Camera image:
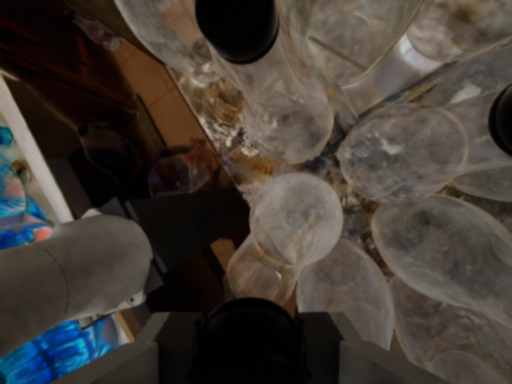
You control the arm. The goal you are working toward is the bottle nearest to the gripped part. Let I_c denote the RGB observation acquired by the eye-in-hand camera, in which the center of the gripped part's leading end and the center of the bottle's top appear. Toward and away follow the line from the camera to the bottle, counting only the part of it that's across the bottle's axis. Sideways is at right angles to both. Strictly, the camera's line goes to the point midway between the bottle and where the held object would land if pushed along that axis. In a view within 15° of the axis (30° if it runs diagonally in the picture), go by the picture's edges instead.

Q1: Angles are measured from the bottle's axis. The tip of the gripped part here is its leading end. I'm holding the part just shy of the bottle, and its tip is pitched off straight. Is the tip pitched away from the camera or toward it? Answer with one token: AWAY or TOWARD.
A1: TOWARD
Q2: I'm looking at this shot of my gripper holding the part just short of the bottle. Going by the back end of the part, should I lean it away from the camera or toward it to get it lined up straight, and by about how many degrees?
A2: Toward the camera, 7.8°
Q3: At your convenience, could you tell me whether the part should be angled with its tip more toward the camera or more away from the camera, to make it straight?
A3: Away
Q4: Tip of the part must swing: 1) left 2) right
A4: 2
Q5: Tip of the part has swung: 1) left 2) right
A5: 1
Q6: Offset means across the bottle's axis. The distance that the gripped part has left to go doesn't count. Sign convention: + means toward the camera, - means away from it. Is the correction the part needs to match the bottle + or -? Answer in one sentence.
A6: The correction is +.
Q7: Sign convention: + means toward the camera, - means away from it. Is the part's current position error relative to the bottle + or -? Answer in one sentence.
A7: The error is -.
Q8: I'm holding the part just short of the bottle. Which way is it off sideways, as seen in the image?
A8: Right.
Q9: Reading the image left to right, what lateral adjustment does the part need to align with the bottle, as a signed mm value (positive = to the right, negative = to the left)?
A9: -6.2 mm
